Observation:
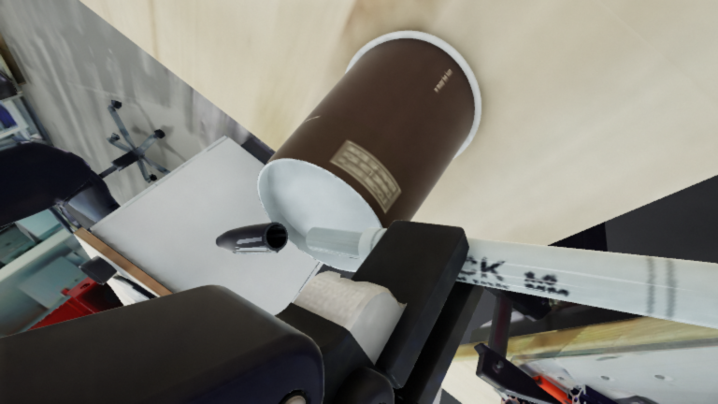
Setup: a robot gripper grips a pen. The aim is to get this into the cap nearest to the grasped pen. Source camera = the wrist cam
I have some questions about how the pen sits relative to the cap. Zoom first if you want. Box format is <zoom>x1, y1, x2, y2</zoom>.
<zoom>220, 160, 390, 330</zoom>
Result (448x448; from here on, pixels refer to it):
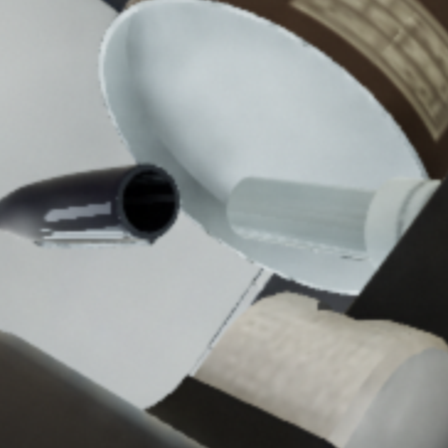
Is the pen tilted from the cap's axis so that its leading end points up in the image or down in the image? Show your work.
Leading end at [250, 206]
20 mm back along its center line: [355, 221]
If it were straight, that would be at [354, 198]
The difference has a component of 22.9 px down in the image
At about 7.79 px/mm, that's 22.9 / 7.79 = 2.9 mm
Its back end leans asin(2.9 / 20) = 8° that way, so its leading end points up in the image
=> Up
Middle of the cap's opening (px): [149, 201]
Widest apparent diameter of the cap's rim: 62 px
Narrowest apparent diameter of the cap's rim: 52 px
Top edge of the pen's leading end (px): [251, 175]
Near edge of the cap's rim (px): [122, 203]
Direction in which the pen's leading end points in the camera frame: [-0.77, -0.02, 0.64]
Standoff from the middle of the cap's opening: 25.5 mm
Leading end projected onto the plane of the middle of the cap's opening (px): [147, 214]
